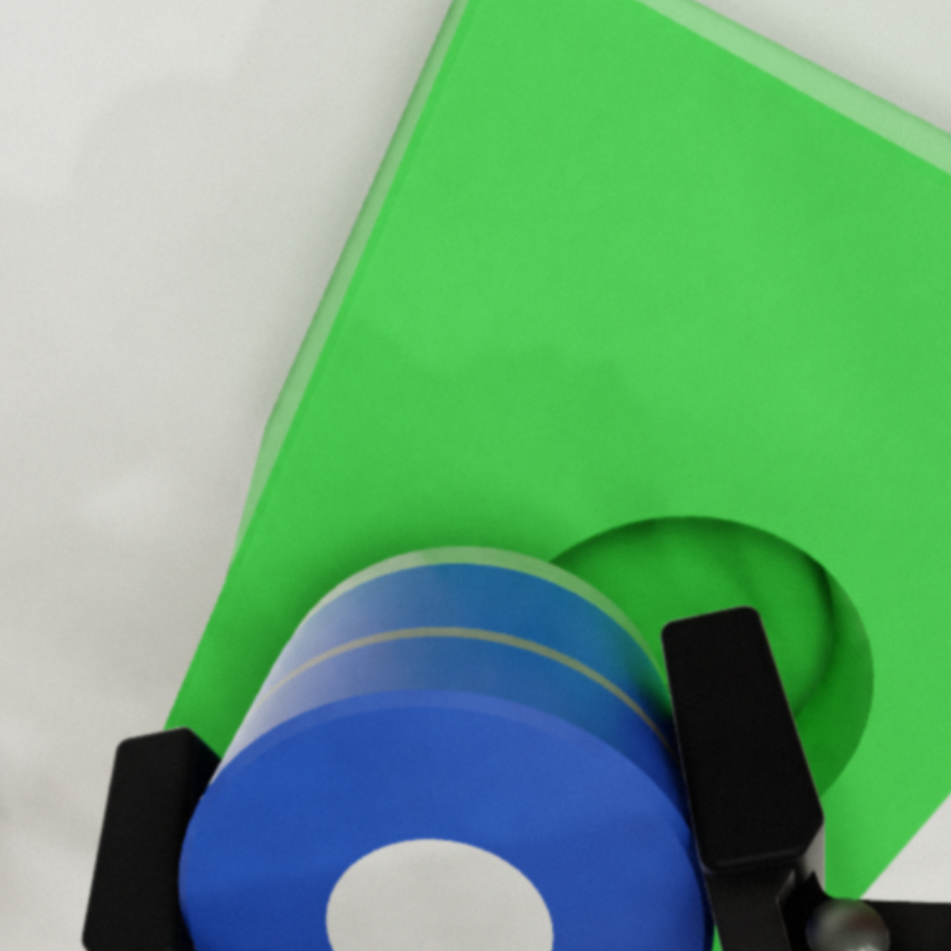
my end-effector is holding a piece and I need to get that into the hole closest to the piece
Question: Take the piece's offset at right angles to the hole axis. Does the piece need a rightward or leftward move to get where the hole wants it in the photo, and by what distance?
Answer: Rightward, 21 mm
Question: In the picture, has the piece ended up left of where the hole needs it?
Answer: Yes
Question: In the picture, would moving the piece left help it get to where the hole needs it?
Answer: No
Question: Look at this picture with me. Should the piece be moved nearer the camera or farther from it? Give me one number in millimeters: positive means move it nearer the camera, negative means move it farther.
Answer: -9 mm
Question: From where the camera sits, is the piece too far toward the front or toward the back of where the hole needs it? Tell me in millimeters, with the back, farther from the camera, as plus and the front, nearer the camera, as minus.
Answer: -9 mm
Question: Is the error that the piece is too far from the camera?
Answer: No
